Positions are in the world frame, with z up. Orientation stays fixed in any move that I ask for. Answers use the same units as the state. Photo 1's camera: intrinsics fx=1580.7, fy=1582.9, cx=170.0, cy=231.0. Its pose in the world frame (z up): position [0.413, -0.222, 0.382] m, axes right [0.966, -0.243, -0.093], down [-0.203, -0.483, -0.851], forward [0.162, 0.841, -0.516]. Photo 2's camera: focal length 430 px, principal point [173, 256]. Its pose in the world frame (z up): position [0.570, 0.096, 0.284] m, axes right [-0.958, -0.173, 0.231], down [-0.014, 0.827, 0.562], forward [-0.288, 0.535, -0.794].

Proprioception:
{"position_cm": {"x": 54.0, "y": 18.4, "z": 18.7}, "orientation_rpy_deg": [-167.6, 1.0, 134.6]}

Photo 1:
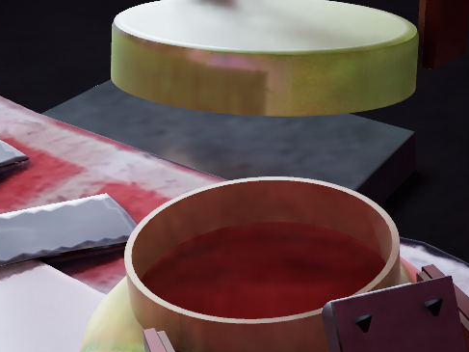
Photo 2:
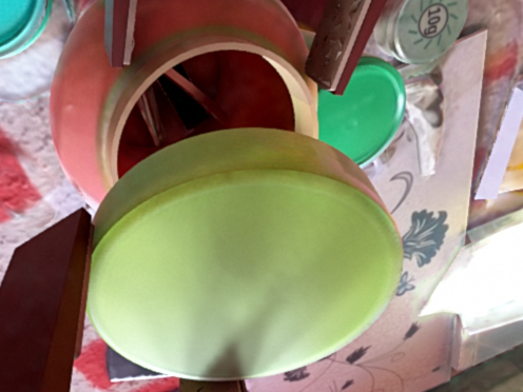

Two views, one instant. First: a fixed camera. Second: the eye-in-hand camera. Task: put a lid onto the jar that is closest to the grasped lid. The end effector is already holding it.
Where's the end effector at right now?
{"x": 54.0, "y": 18.4, "z": 18.7}
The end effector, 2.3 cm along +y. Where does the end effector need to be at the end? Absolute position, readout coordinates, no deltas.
{"x": 54.0, "y": 20.7, "z": 18.7}
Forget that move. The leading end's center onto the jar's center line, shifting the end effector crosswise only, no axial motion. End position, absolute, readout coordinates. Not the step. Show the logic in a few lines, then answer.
Now at {"x": 54.0, "y": 18.4, "z": 18.7}
Move by {"x": -0.7, "y": -1.3, "z": 0.0}
x: 54.0 - 0.7 = 53.3
y: 18.4 - 1.3 = 17.1
z: 18.7 + 0.0 = 18.7
So: {"x": 53.3, "y": 17.1, "z": 18.7}
